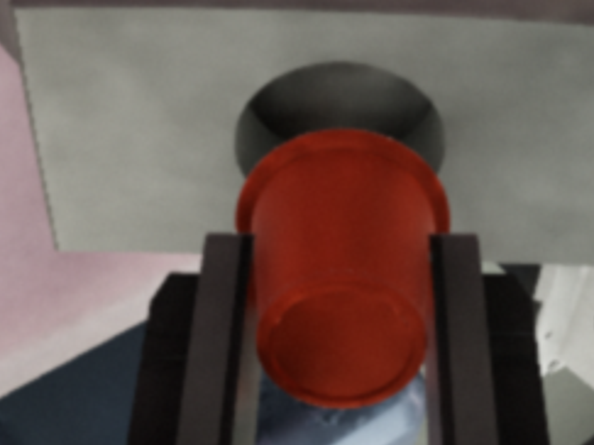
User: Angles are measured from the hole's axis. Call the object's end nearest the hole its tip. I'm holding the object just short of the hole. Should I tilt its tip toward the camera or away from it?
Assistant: Toward the camera.
